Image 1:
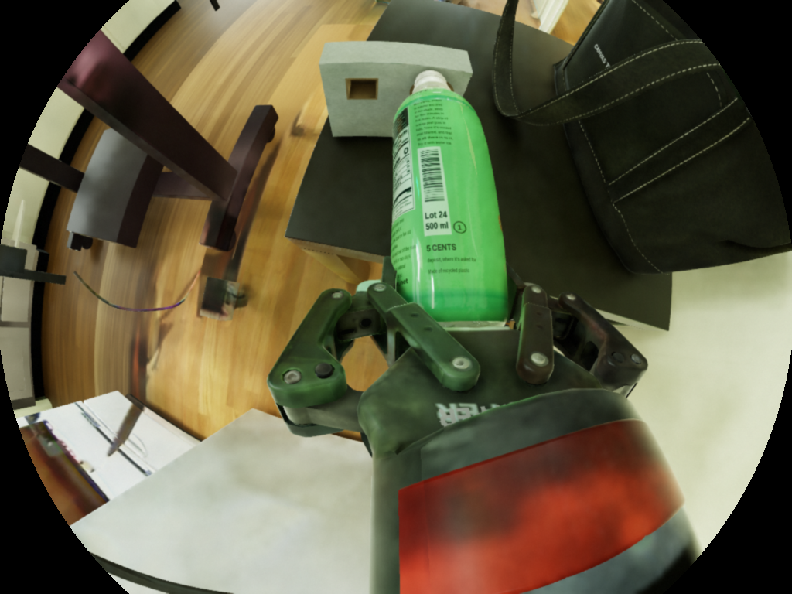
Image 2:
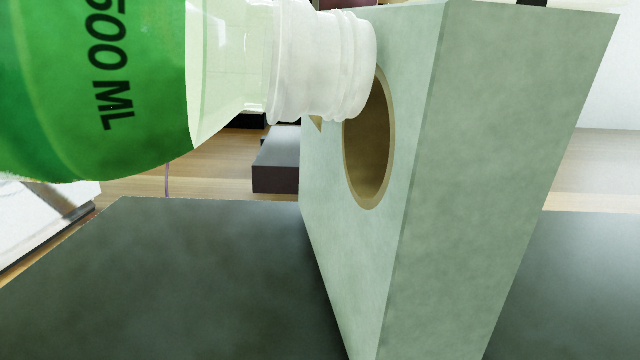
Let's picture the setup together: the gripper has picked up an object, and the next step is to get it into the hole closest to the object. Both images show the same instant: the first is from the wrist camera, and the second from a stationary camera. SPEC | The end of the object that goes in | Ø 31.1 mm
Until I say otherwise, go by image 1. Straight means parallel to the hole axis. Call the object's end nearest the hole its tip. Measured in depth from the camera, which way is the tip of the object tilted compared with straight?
Away from the camera
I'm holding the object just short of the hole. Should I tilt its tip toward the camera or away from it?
Toward the camera.
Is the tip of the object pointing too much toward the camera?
No
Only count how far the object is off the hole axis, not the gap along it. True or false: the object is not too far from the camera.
True
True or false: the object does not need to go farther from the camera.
False
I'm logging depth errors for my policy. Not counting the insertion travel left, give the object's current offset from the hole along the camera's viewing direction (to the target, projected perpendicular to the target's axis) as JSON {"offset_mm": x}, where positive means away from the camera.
{"offset_mm": -18}
